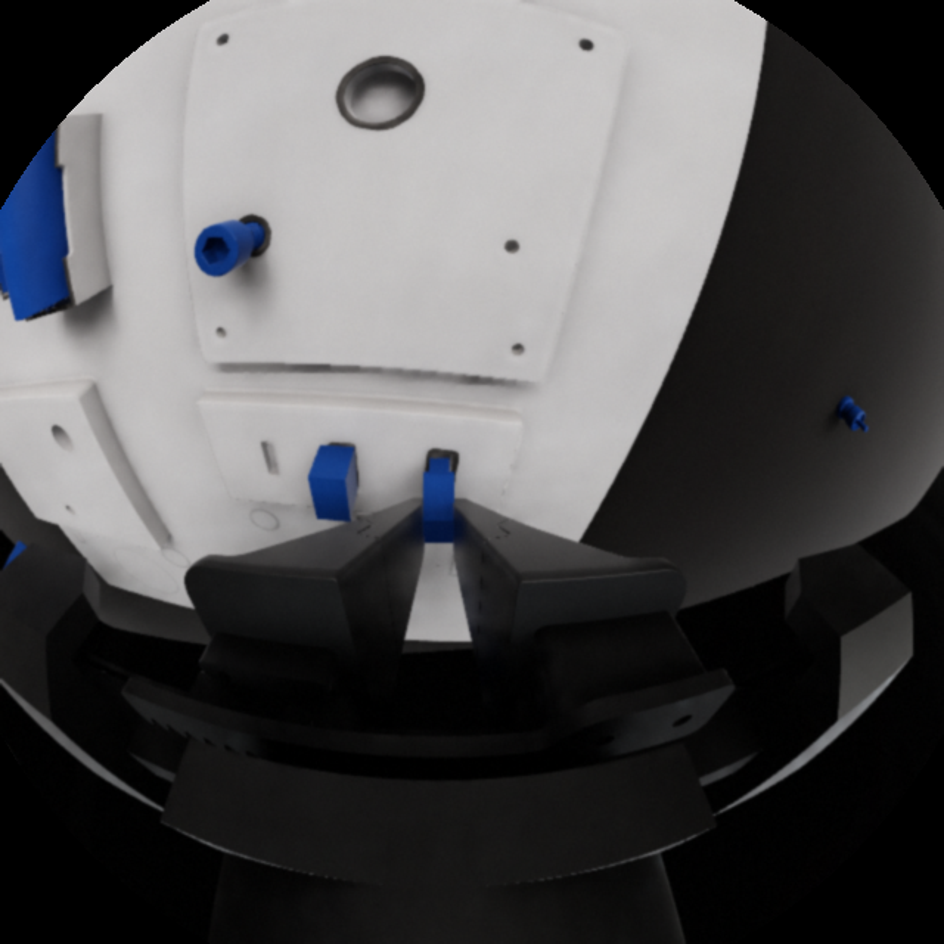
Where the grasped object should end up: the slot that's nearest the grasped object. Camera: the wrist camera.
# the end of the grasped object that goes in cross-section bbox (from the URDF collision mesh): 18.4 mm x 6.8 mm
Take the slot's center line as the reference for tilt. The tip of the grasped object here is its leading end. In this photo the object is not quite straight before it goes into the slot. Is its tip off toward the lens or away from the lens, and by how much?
Away from the lens, 7°

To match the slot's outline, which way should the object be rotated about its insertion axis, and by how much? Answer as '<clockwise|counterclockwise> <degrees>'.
clockwise 6
